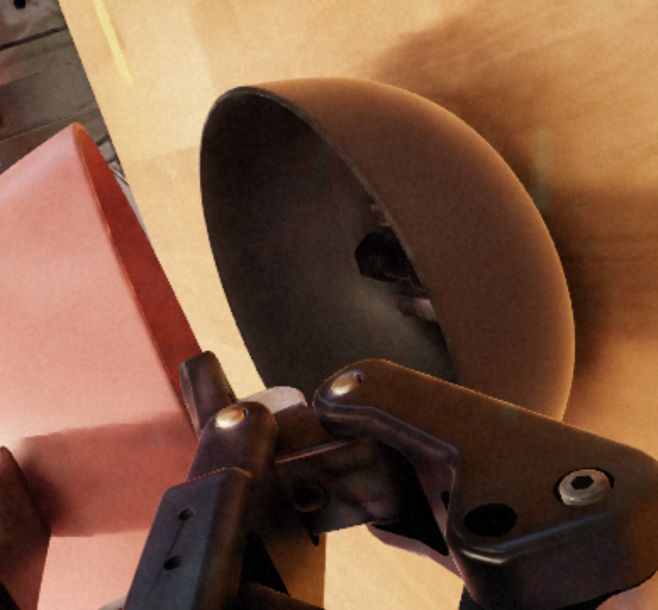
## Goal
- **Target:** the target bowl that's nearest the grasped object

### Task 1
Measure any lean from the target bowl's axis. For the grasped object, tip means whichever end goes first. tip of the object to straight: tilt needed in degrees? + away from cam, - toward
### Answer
+16°
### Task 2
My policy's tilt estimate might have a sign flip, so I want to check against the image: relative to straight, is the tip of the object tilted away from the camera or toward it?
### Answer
The tip is tilted toward the camera.
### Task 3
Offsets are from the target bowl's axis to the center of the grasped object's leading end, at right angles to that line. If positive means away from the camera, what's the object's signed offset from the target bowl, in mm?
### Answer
-20.0 mm
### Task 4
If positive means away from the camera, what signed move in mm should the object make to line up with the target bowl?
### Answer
+20.0 mm
